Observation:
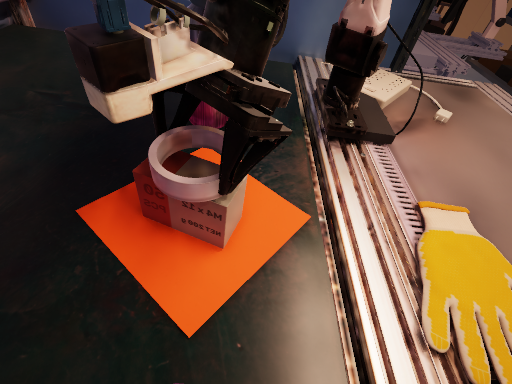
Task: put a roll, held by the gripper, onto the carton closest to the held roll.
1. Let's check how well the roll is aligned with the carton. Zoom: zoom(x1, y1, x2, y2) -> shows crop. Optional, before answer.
zoom(70, 90, 280, 300)
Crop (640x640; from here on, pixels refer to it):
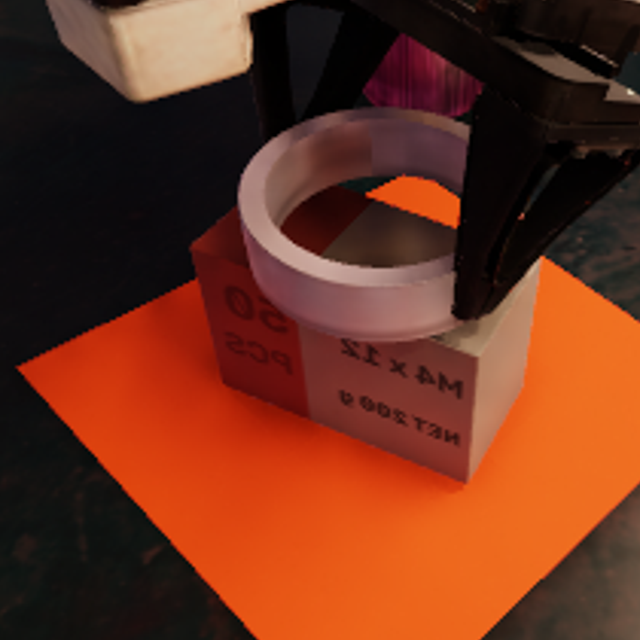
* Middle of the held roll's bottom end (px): (388, 243)
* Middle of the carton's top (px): (371, 251)
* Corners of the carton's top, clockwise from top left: (186, 245), (281, 163), (543, 256), (479, 357)
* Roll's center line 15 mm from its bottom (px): (386, 209)
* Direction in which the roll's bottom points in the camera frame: [-0.11, 0.68, 0.73]
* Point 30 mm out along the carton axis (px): (368, 179)
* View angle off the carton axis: 48.4 degrees
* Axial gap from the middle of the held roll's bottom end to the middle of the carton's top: 5.8 mm
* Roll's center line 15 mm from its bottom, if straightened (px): (387, 208)
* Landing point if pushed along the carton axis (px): (388, 256)

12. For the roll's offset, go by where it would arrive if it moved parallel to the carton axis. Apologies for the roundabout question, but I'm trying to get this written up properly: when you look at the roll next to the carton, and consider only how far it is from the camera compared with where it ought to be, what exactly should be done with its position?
Move it farther from the camera
